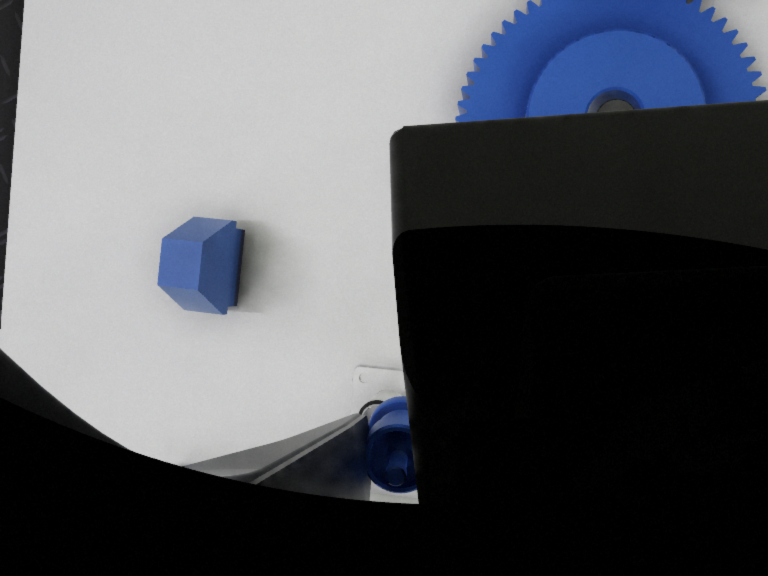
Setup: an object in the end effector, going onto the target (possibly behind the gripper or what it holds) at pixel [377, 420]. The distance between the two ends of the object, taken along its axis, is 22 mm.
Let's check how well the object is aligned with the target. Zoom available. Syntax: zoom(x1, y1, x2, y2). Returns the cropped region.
zoom(300, 350, 470, 520)
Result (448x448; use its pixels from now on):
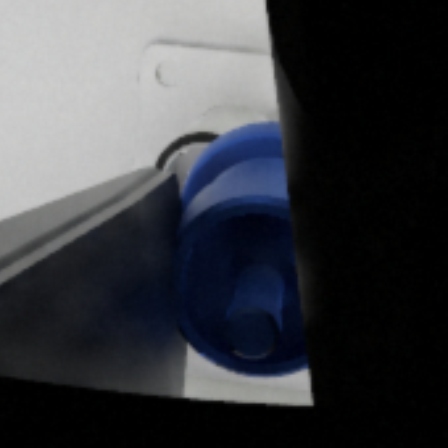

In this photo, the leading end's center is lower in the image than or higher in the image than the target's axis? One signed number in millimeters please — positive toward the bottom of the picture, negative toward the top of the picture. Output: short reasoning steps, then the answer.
Leading end at (274, 209), target at (203, 186)
Gap along the axis ≈ 1.2 mm
Pushed straight on, it lands at (276, 206)
Its miss has a component of 17.5 px toward the bottom of the picture
Scale that way ≈ 12.76 px/mm
Offset = 17.5 / 12.76 = 1.4 mm
So: 1.4

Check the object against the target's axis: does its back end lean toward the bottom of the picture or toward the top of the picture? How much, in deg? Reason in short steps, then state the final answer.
Leading end at (274, 209)
20 mm back along its center line: (254, 318)
If it were straight, that would be at (234, 271)
The difference has a component of 47.3 px toward the bottom of the picture
At about 14.97 px/mm, that's 47.3 / 14.97 = 3.2 mm
Its back end leans asin(3.2 / 20) = 9° that way, so its leading end points toward the top of the picture
So: 9° down

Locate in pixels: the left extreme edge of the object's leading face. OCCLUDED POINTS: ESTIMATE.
(180, 208)

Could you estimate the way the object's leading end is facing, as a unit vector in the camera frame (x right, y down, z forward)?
[0.10, -0.17, 0.98]
